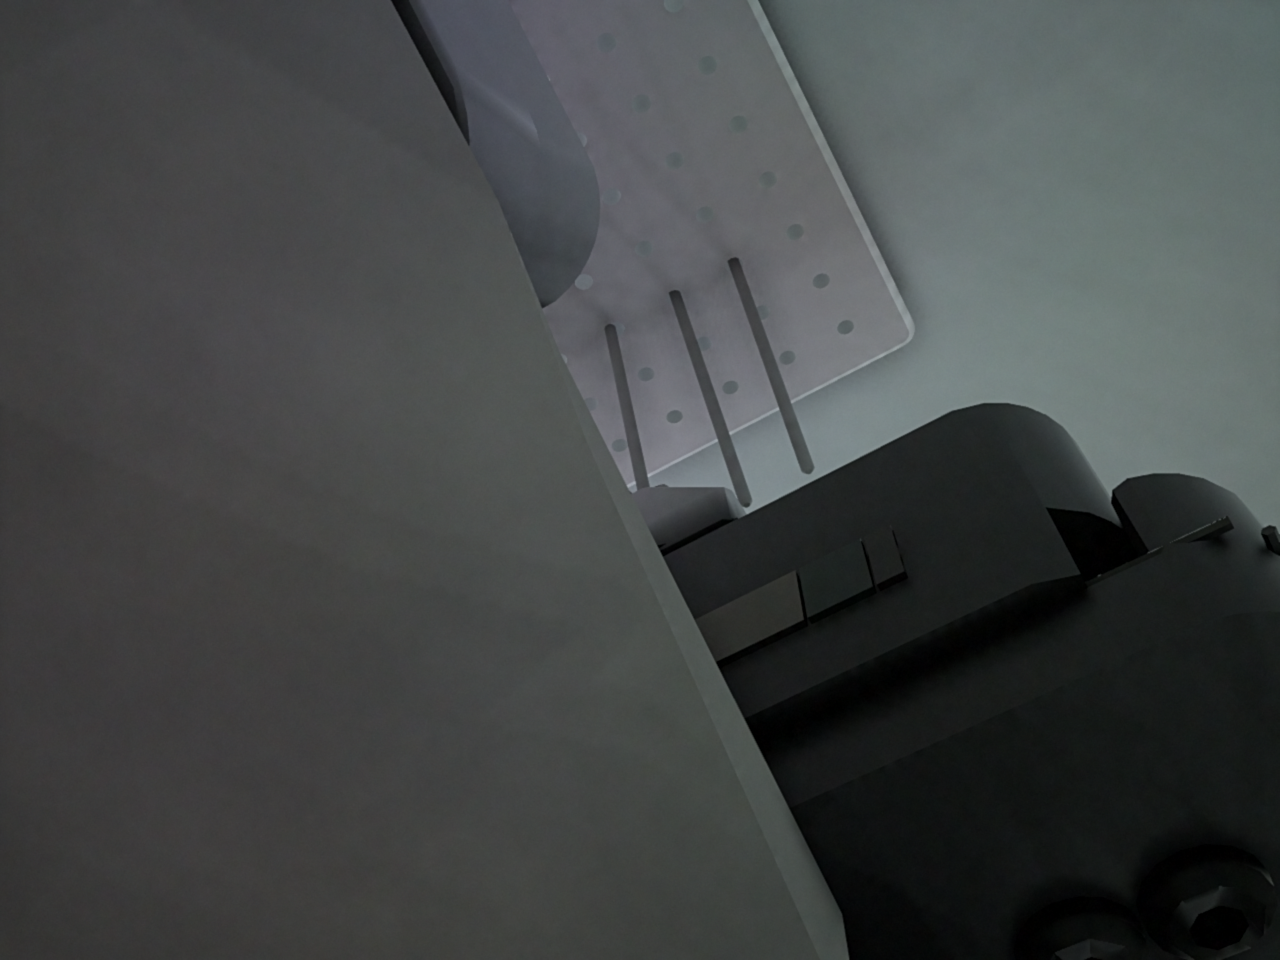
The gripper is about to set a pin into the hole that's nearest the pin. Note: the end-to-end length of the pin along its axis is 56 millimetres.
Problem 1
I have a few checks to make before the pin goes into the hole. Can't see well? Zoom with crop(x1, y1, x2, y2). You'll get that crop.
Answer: crop(530, 300, 690, 460)
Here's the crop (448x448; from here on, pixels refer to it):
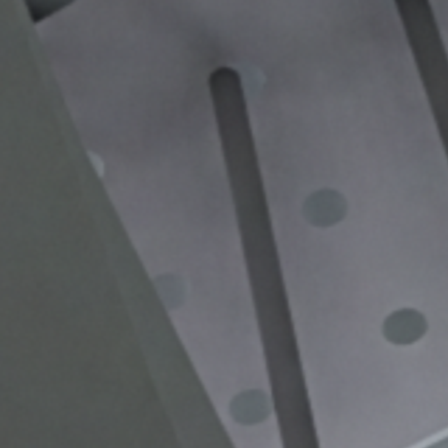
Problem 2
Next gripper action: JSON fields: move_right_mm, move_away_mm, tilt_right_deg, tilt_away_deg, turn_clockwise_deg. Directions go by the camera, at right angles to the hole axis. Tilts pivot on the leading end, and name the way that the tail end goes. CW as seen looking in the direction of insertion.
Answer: {"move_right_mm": 0.8, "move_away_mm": 1.2, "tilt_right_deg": 1, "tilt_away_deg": 0, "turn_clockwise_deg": 0}
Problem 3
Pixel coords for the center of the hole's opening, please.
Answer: [240, 82]
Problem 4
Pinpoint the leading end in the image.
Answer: [223, 73]
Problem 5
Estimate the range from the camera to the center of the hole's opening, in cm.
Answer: 21.2 cm
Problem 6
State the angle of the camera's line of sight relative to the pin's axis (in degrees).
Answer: 35
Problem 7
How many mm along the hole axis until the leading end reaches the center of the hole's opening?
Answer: 0.6 mm
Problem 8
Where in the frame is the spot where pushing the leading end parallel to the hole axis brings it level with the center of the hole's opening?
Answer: [221, 67]
